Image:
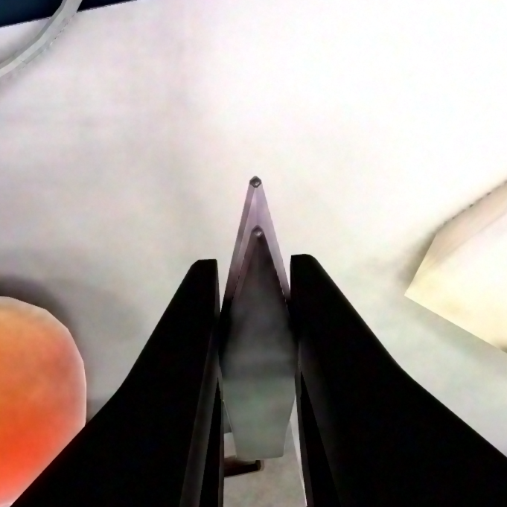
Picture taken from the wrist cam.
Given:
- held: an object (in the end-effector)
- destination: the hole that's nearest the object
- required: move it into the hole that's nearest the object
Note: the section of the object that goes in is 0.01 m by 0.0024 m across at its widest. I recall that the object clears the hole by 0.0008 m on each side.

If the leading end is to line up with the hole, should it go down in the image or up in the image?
Up
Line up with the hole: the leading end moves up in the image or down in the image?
Up
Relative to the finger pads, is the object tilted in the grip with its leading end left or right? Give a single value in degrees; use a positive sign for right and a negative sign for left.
0
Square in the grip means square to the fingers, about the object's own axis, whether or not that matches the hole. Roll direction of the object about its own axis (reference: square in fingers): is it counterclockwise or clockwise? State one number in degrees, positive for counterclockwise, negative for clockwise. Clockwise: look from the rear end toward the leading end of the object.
-1
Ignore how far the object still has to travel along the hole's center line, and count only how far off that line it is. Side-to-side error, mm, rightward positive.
5.0 mm
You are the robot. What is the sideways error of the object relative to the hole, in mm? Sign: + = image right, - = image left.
+5.0 mm
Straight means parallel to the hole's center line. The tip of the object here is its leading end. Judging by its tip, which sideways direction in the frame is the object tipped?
Right
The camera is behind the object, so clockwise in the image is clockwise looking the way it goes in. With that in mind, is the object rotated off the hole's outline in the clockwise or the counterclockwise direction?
It's rotated off in the clockwise direction.
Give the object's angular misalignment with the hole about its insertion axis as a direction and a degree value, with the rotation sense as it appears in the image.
clockwise 7 deg
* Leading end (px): (260, 454)
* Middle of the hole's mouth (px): (236, 465)
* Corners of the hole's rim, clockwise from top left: (210, 460), (258, 451), (261, 470), (213, 479)
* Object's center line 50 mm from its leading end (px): (259, 404)
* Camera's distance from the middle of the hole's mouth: 22.2 cm
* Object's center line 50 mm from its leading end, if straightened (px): (268, 403)
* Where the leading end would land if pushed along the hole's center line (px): (256, 473)
